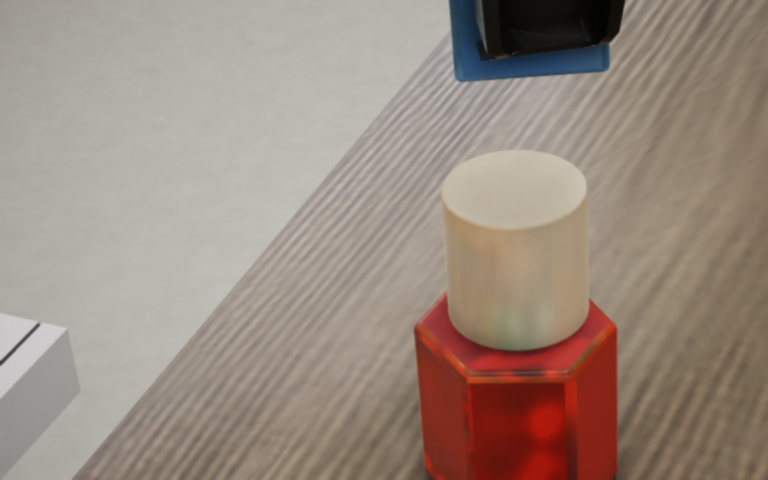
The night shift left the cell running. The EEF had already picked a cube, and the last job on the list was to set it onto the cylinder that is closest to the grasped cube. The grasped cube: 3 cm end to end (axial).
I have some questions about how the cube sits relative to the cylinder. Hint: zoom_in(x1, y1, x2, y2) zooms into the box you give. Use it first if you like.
zoom_in(378, 0, 768, 390)
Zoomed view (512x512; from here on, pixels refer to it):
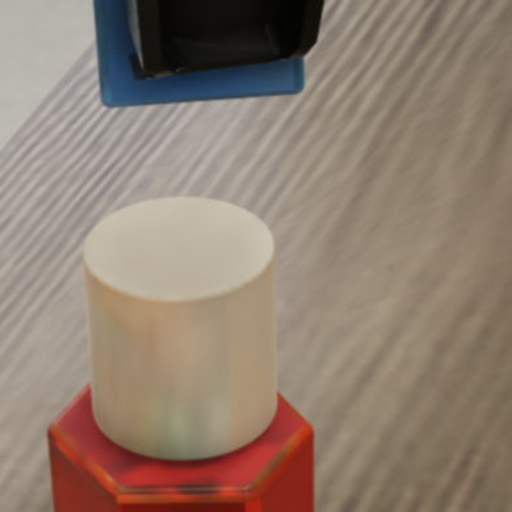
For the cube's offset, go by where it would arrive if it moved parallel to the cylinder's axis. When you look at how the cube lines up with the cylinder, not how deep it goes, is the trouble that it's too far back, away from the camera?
Yes
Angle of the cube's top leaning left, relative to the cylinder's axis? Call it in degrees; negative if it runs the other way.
0.7
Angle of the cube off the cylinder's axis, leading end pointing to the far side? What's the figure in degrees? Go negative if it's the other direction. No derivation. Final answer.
0.7
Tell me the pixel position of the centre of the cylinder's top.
(178, 244)
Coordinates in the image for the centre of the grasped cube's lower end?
(197, 53)
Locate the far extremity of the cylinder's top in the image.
(176, 194)
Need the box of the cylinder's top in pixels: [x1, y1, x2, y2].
[82, 194, 274, 298]
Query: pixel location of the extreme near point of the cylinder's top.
(179, 298)
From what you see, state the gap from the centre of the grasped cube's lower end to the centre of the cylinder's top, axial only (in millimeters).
30.5
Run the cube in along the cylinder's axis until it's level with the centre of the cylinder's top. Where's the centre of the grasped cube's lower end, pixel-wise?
(204, 233)
